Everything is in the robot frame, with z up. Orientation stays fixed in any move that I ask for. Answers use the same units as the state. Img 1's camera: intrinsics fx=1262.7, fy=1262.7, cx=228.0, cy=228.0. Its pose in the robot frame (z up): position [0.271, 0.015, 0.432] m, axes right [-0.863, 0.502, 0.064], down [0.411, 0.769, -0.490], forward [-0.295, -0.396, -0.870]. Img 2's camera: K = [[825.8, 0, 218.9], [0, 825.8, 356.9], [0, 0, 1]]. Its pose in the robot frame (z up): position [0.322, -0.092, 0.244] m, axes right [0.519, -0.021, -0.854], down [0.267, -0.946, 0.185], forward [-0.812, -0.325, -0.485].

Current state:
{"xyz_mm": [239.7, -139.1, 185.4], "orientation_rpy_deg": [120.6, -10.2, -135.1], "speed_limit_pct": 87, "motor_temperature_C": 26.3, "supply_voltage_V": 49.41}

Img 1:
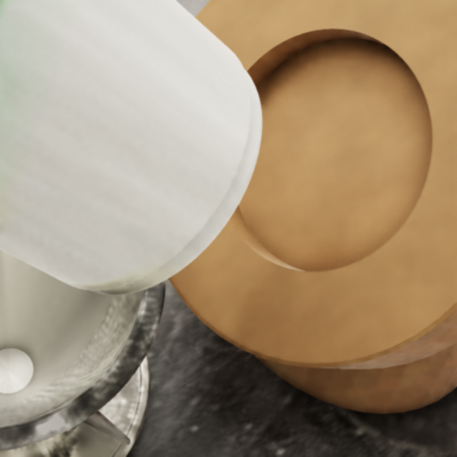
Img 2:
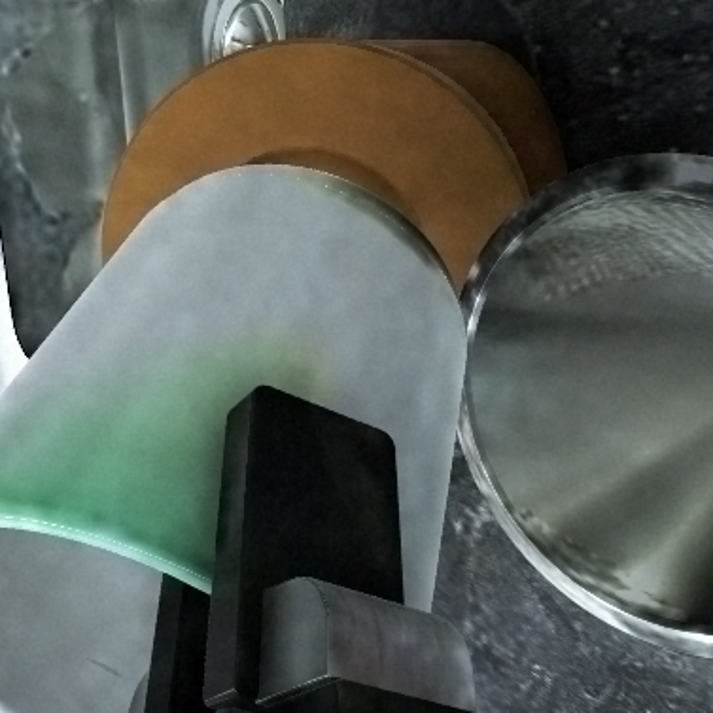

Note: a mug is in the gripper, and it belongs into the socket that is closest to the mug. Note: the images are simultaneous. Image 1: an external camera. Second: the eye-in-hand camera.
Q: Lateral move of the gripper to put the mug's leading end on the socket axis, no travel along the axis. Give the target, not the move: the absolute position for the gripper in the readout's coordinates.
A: [227.1, -151.7, 196.1]
